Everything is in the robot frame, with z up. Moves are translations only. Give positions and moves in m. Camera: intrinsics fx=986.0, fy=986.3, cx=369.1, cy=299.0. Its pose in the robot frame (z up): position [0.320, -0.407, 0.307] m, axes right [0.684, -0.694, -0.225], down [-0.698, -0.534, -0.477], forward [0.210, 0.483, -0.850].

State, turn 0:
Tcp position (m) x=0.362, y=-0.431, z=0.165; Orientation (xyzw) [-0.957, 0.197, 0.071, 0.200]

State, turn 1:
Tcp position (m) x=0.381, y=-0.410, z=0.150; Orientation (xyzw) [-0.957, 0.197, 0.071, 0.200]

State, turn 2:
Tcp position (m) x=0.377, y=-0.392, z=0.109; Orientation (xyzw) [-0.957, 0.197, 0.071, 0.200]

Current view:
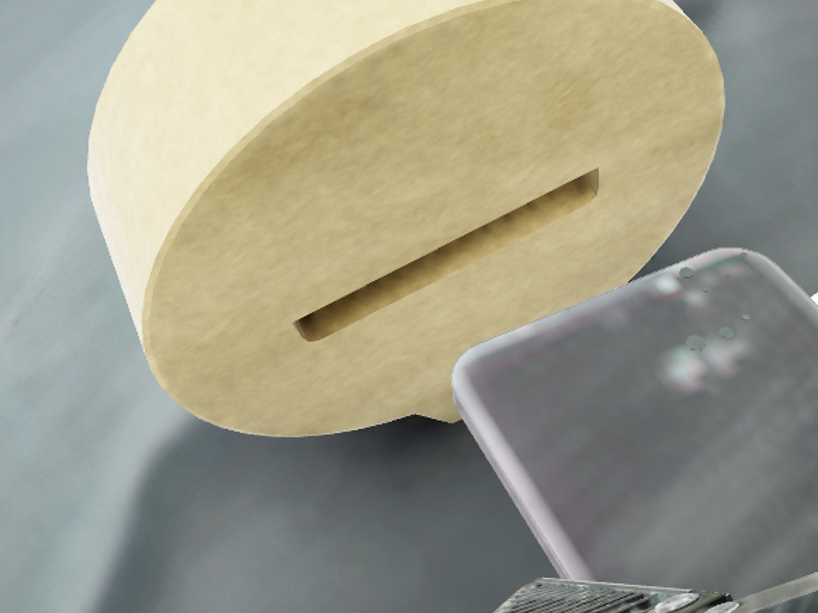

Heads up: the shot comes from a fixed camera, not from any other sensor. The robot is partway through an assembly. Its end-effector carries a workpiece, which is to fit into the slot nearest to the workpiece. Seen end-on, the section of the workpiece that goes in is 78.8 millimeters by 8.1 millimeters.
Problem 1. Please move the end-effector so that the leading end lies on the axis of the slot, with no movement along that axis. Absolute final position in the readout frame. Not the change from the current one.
x=0.358, y=-0.384, z=0.098
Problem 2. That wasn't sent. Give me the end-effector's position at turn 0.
x=0.362, y=-0.431, z=0.165
